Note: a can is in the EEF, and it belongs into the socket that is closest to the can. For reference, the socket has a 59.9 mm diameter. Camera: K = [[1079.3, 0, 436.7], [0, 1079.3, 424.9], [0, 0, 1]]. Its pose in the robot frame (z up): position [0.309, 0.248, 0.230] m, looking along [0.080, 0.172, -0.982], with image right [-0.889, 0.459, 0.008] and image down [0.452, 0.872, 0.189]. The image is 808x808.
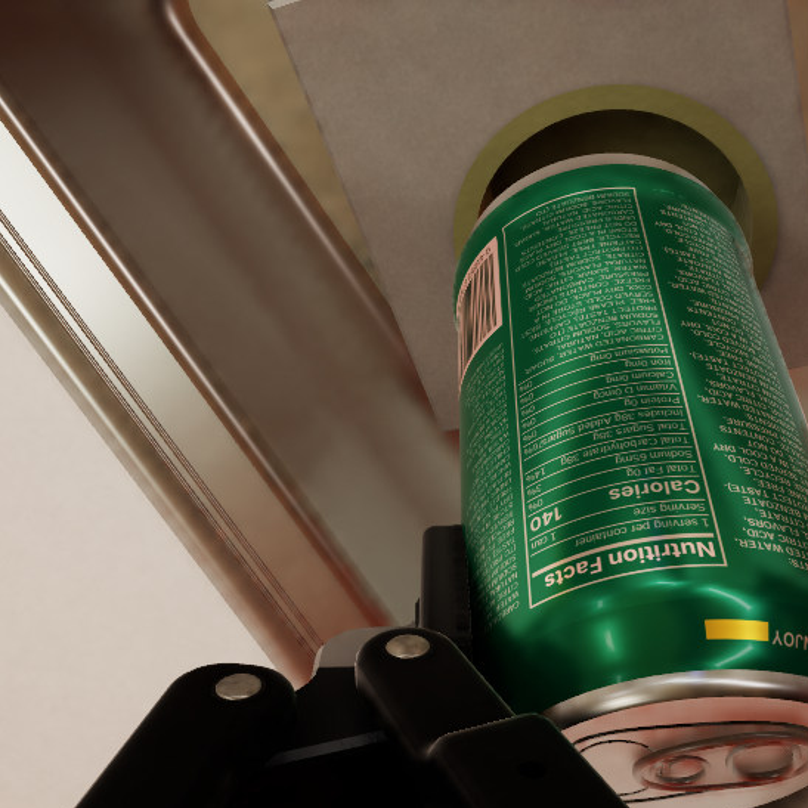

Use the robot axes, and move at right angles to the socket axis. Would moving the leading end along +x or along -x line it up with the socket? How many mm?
2 mm +x
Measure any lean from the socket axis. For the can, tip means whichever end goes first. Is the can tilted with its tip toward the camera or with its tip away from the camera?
It's tilted 10.5° with its tip toward the camera.
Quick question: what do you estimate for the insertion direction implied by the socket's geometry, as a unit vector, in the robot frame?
[-0.33, -0.34, -0.88]
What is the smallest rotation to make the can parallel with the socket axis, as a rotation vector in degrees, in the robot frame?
[12, 2, -5]
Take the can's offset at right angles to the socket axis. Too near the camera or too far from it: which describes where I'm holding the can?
Too near the camera.
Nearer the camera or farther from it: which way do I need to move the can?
Farther from it.
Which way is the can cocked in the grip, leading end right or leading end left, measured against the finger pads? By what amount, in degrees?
0.5° left
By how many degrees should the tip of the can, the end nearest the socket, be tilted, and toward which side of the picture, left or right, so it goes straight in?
7.7° to the right
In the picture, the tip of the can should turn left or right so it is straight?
right
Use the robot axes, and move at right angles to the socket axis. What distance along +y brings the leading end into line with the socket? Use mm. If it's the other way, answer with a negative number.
12
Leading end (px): (595, 267)
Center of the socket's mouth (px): (611, 241)
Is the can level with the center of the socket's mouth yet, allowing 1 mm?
No
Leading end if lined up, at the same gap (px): (610, 323)
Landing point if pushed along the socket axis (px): (598, 188)
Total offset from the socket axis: 13 mm
